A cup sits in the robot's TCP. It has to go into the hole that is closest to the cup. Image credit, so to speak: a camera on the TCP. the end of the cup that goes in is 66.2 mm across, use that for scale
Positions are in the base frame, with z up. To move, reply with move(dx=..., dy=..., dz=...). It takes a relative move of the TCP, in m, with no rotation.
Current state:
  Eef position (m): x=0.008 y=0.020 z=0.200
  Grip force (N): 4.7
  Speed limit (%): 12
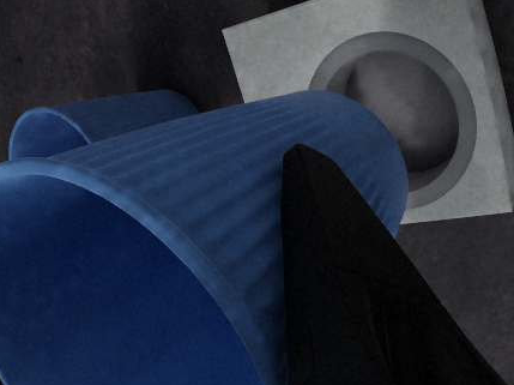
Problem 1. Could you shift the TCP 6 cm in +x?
move(dx=0.060, dy=0.000, dz=0.000)

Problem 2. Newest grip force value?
4.7 N
